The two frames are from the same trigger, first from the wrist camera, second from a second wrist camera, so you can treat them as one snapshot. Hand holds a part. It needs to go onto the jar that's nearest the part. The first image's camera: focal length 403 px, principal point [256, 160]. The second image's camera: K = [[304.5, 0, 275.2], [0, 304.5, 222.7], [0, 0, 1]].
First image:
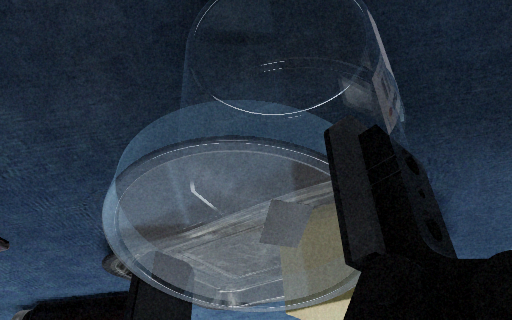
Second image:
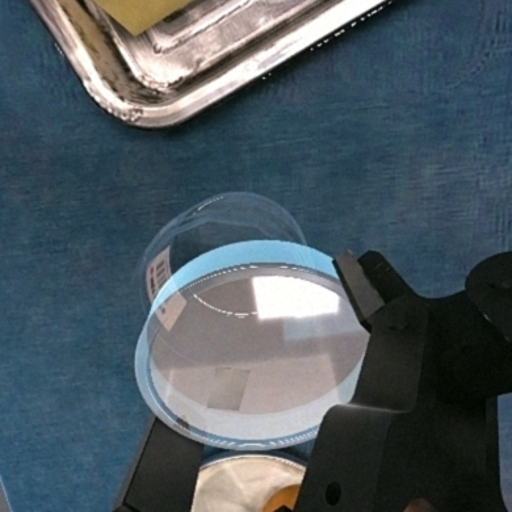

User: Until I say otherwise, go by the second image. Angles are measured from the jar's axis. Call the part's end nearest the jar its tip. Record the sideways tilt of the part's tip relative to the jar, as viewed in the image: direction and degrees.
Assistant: Left, 7.0°

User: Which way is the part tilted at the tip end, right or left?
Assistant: Left

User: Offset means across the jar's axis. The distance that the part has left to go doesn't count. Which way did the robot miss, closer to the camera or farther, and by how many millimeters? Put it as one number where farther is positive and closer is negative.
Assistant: +2.2 mm

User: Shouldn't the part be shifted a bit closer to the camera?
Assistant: Yes

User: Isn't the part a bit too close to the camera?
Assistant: No

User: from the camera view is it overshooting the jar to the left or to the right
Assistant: to the right

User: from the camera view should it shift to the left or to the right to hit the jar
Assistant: to the left

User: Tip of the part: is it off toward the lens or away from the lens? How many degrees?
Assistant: Toward the lens, 10.0°

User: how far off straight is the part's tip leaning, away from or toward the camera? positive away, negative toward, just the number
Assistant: -10.0°
